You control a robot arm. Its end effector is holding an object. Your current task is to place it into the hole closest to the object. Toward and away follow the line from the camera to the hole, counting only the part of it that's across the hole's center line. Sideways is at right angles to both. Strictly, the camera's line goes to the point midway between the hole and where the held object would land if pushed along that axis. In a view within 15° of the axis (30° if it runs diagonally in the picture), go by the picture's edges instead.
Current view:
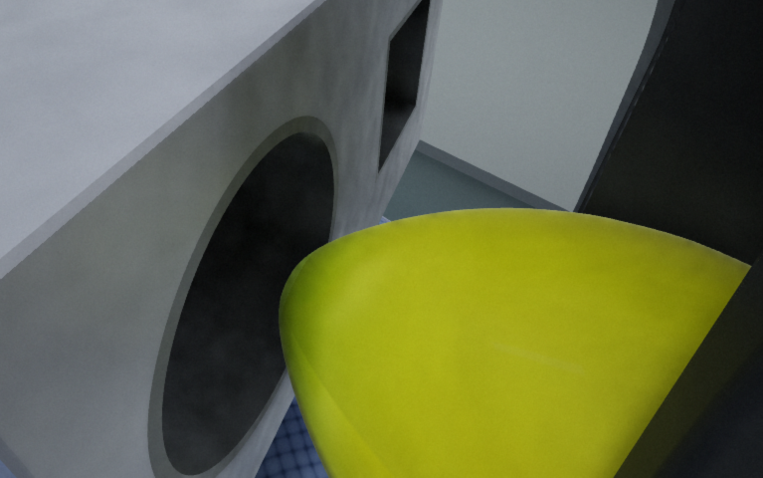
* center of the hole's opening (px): (270, 294)
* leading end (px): (289, 280)
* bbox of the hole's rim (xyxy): [161, 131, 333, 474]
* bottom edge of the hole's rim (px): (205, 471)
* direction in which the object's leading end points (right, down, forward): [-0.86, -0.39, 0.33]
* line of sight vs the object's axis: 76°
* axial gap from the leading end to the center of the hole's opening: 2.8 mm
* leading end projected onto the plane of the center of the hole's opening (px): (273, 274)
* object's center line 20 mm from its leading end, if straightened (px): (417, 328)
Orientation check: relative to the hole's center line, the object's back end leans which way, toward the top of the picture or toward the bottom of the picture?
down
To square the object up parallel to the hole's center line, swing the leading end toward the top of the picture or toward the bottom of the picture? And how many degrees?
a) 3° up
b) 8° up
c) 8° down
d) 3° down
c
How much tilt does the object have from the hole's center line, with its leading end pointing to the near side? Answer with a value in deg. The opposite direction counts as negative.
4
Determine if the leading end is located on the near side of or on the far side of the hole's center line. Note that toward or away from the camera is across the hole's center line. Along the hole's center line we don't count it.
near side
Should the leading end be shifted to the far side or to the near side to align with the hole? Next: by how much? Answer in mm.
far side, 2.1 mm
